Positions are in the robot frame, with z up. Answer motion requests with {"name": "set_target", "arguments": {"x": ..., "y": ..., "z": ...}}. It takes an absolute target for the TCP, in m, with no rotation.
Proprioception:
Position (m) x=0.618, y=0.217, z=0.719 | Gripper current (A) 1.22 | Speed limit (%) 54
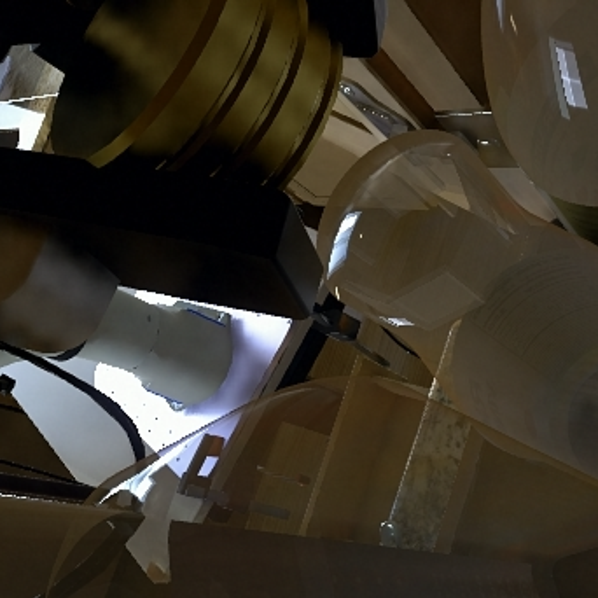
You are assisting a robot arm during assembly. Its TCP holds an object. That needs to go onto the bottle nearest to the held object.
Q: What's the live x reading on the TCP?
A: 0.618 m
